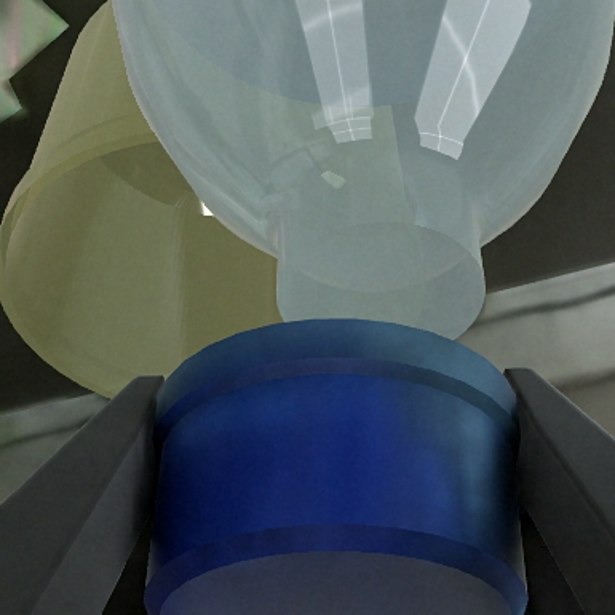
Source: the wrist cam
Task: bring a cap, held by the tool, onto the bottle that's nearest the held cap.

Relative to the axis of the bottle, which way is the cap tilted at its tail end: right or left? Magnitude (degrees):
left, 1°
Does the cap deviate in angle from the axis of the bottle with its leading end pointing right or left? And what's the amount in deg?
right, 1°
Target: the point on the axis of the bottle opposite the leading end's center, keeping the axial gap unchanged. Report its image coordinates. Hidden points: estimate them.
x=391, y=492
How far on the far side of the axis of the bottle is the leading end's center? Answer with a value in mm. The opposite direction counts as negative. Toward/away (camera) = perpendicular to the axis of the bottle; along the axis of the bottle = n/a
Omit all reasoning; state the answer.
-12.8
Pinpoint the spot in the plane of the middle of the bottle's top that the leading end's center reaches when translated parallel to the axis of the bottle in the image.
x=334, y=224
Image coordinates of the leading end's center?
x=337, y=423
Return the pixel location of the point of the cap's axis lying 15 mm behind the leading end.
x=336, y=569
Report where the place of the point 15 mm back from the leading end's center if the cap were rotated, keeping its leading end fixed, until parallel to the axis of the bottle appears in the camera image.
x=339, y=562
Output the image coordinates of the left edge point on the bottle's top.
x=275, y=300
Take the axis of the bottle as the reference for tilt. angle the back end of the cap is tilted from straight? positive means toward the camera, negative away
-5°
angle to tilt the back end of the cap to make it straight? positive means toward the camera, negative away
+5°
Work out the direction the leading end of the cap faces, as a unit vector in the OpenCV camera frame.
[-0.01, -0.77, 0.64]
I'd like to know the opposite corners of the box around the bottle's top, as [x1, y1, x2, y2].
[275, 221, 485, 362]
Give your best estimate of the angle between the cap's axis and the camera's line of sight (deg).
60°
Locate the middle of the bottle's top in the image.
x=381, y=296
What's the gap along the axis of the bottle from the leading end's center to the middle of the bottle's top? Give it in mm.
27.9 mm
